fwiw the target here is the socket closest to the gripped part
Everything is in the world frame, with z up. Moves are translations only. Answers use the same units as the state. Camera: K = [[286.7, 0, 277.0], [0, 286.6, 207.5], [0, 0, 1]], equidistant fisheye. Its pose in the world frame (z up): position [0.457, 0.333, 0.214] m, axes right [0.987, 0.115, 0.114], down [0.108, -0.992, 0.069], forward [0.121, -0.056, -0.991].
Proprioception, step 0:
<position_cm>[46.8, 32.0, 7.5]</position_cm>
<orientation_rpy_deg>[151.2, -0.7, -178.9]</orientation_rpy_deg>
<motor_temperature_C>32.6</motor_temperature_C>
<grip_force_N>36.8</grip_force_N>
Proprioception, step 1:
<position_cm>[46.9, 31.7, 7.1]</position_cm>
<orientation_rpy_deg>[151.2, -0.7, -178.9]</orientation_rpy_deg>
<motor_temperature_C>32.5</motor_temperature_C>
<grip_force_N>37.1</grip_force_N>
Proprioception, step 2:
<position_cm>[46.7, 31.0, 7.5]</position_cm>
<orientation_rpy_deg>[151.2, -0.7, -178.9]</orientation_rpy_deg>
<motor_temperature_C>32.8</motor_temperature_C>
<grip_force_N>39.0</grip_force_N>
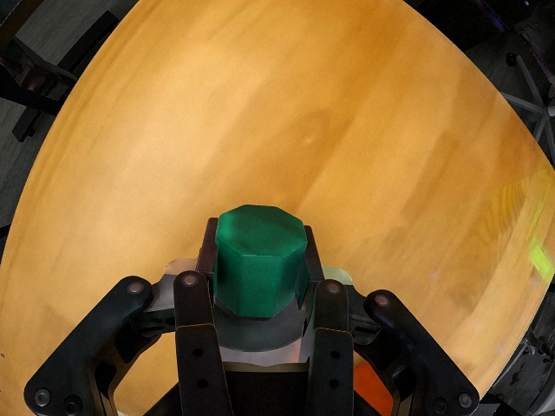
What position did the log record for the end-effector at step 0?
[46.8, 32.0, 7.5]
